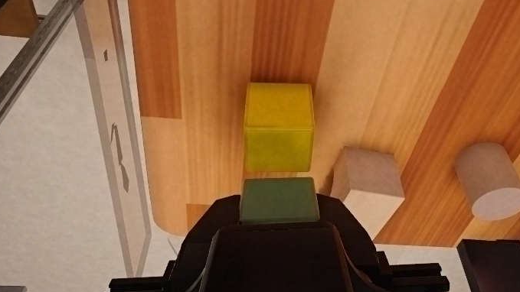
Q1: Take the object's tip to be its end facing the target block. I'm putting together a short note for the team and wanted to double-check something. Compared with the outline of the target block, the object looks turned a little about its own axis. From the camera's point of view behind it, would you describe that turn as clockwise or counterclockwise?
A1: Counterclockwise
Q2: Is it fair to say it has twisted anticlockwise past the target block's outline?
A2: Yes
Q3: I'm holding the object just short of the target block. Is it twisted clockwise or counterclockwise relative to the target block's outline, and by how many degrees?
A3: Counterclockwise, 2.2 degrees.
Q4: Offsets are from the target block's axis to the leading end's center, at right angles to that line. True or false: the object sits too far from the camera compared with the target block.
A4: True
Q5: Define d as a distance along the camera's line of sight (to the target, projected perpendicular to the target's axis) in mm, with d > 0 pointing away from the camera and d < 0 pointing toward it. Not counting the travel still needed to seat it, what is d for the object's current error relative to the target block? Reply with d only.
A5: 12.7
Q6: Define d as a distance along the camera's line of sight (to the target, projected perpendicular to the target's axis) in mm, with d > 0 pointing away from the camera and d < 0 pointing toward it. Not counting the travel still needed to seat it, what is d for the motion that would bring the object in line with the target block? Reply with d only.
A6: -12.7
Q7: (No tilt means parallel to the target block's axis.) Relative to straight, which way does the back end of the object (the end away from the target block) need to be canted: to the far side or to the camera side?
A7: Far side
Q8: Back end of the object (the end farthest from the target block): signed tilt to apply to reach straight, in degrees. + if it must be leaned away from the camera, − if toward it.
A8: 20.3°
